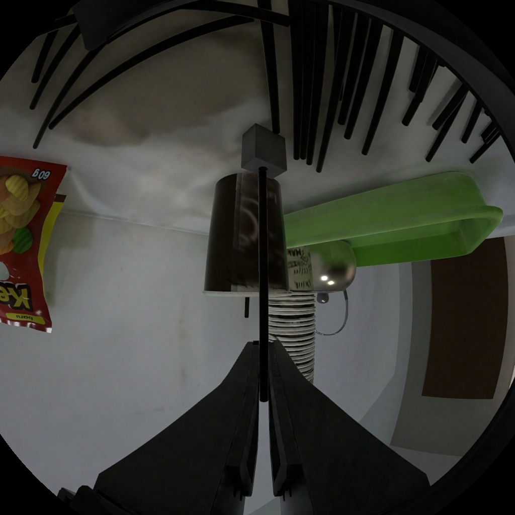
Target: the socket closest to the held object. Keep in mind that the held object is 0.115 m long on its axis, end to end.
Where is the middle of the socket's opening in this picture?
(262, 168)
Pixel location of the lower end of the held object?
(262, 172)
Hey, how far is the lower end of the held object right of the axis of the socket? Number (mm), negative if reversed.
-0.3
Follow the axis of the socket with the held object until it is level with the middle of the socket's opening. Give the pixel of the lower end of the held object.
(262, 171)
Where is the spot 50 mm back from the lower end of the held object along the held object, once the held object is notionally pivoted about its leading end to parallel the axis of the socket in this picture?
(262, 268)
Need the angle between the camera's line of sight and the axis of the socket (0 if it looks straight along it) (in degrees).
58°
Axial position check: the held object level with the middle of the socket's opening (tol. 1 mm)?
Yes
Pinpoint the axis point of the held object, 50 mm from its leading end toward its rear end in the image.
(263, 268)
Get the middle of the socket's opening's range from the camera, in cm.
11.3 cm
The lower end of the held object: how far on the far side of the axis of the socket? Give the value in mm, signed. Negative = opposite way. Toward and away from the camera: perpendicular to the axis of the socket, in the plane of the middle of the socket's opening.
+2.6
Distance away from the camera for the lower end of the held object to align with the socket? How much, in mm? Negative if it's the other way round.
-2.6
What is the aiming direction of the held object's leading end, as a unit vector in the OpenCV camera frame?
[-0.01, -0.99, 0.15]
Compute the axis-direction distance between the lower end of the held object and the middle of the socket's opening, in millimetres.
0.5 mm
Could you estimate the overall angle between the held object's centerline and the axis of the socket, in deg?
1°
